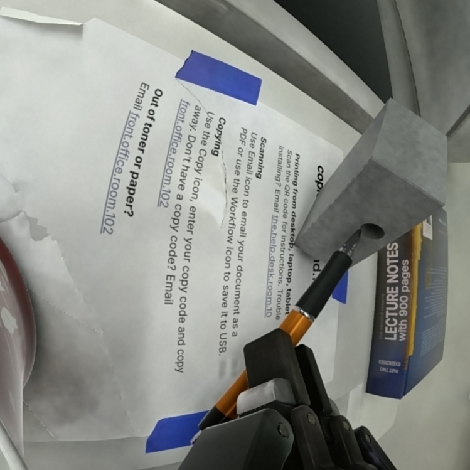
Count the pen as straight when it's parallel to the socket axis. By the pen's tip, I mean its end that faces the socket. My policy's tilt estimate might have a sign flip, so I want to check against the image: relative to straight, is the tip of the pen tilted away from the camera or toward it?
The tip is tilted toward the camera.
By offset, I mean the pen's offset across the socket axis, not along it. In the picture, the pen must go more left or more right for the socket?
More right
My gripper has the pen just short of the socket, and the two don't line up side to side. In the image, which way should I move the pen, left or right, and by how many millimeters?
Right, 6.5 mm
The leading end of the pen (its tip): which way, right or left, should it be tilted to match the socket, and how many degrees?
Left, 12°
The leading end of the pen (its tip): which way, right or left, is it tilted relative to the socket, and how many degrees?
Right, 12°
